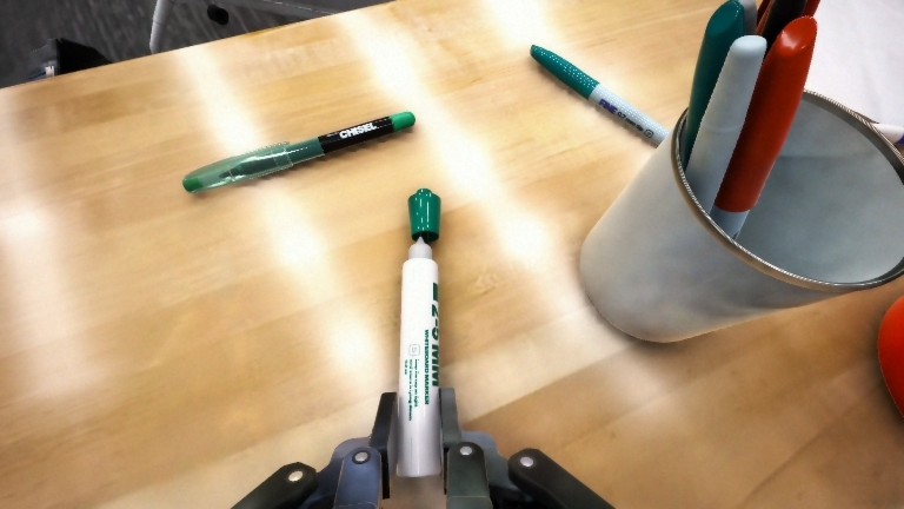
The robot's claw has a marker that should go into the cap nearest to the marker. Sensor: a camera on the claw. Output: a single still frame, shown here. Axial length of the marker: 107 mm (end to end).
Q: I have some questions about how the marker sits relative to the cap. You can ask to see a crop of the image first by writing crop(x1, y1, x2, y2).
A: crop(350, 220, 480, 350)
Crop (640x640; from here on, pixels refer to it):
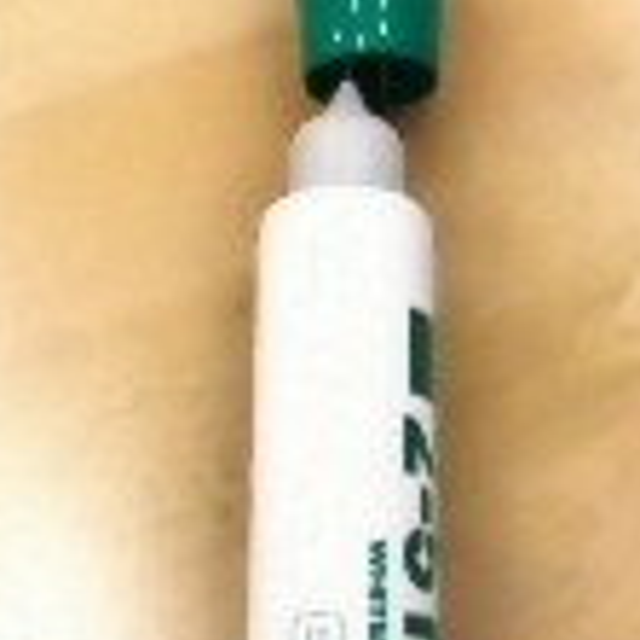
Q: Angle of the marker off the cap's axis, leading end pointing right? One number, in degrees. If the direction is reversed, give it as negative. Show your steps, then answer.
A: Leading end at [347, 81]
50 mm back along its center line: [344, 559]
If it were straight, that would be at [357, 560]
The difference has a component of 12.7 px left
At about 10.58 px/mm, that's 12.7 / 10.58 = 1.2 mm
Its back end leans asin(1.2 / 50) = 1° that way, so its leading end points right
Answer: +1
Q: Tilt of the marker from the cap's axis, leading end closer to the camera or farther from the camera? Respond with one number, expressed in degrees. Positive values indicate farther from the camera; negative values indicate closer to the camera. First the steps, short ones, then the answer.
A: If it were straight, the marker would be seen about 64° from end-on
It's seen about 64° from end-on
Its back end leans 64 - 64 = 0°
Answer: 0
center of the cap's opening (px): [371, 82]
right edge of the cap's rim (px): [435, 81]
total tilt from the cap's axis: 2°
